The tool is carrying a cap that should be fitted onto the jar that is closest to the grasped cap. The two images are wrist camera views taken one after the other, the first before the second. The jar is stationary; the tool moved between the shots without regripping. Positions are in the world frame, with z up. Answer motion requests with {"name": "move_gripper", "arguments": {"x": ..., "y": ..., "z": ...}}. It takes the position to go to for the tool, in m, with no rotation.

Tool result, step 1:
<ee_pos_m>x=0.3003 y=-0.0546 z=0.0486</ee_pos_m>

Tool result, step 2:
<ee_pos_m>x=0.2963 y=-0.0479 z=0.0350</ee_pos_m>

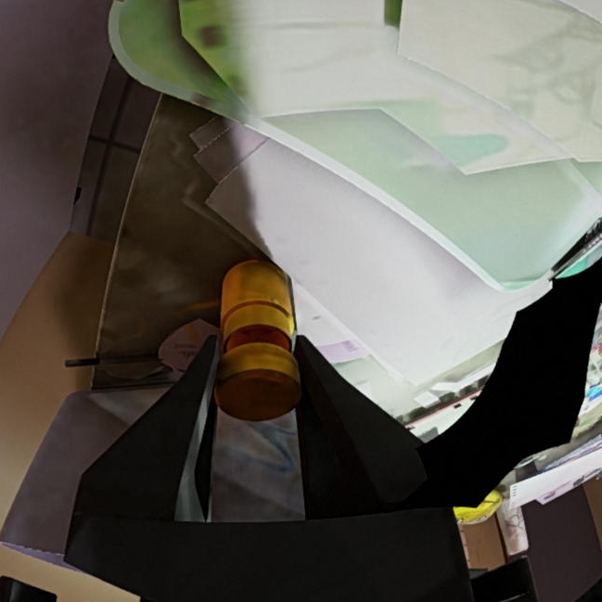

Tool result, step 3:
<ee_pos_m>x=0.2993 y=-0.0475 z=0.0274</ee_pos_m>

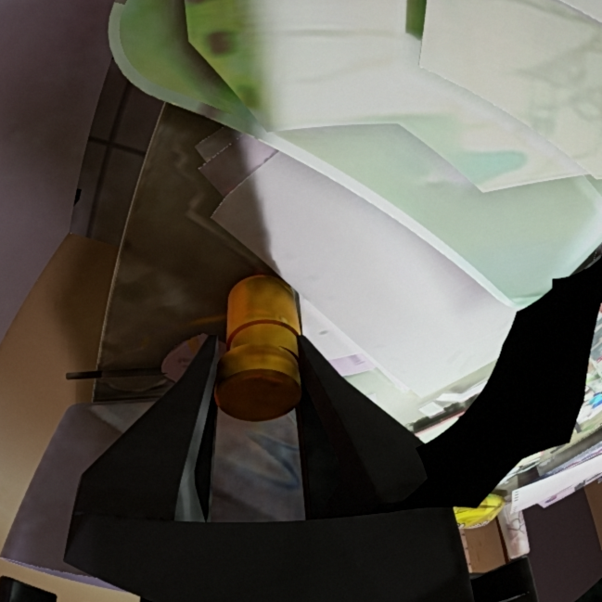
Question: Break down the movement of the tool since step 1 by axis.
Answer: x=-0.0010 y=0.0071 z=-0.0212
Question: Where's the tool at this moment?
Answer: x=0.2993 y=-0.0475 z=0.0274
